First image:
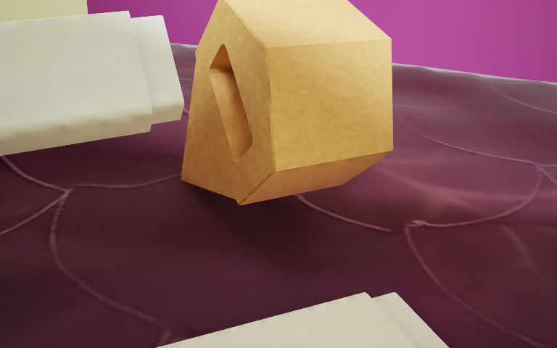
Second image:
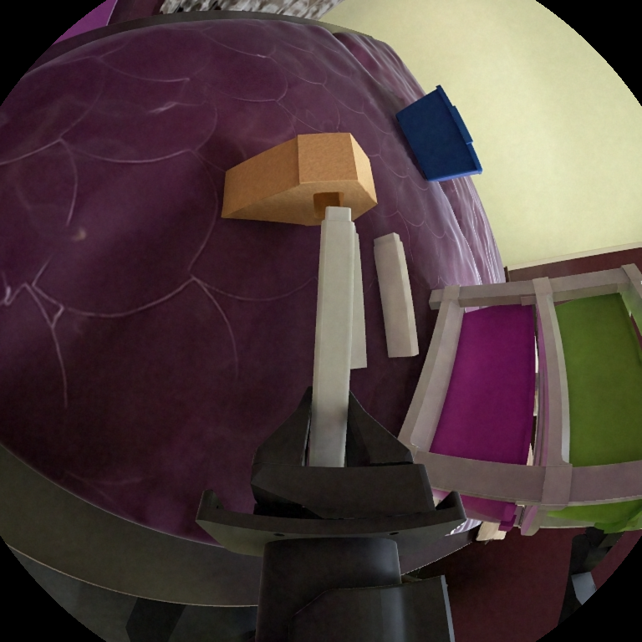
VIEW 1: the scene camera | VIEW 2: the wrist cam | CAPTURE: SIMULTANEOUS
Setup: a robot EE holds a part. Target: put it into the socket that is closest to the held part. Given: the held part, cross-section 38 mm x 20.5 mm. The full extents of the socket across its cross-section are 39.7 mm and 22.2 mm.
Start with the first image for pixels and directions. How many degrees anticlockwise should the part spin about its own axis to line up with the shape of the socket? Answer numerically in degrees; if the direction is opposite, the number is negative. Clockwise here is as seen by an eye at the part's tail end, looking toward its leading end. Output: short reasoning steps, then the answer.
Across its leading end, its midline runs from (160, 25) to (182, 112)
Matched to the socket, that would run from (160, 26) to (182, 112)
So it's rolled about 1° clockwise
So: 1
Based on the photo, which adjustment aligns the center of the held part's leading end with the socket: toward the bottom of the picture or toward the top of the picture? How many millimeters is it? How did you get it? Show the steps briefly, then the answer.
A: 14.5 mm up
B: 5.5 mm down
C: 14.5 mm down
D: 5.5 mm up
Leading end at (171, 68), socket at (229, 104)
Gap along the axis ≈ 19.2 mm
Pushed straight in, it lands at (222, 63)
Its miss has a component of 40.6 px toward the top of the picture
Scale that way ≈ 2.8 px/mm
Offset = 40.6 / 2.8 = 14.5 mm
So: C
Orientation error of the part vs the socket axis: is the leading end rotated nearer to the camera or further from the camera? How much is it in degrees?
6 degrees nearer
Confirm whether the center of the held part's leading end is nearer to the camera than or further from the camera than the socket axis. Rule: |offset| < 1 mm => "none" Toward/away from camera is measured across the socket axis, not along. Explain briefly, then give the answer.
The first image: leading end at (171, 68), socket at (229, 104)
The second image: leading end at (336, 219), socket at (328, 206)
Let g be the gap along the axis, d the offset away from the first image's camera, and s the offset downward in the first image
s ≈ -14.5 mm
In the first image it looks 18.5 mm out along the axis: 0.93 g + 0.37 d + 0.01 s = 18.5
In the second image it looks 5.1 mm across the axis (right is positive): -0.87 d - 0.49 s = 5.1
Solving: g = 19.1 mm, d = 2.3 mm
So: Further
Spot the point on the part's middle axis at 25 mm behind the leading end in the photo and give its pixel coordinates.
(96, 77)
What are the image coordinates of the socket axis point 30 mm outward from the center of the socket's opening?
(147, 113)
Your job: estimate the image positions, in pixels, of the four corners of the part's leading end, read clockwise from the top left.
(162, 12), (184, 103), (179, 121), (159, 37)
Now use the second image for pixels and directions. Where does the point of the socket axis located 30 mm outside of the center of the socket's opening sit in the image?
(331, 241)
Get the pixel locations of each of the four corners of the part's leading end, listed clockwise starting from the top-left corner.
(325, 206), (351, 207), (345, 230), (324, 228)
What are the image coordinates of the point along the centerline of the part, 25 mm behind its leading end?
(335, 252)
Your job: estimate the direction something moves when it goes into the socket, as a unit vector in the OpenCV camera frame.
[-0.07, -0.99, 0.10]
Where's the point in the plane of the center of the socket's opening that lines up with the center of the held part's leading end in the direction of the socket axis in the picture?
(334, 196)
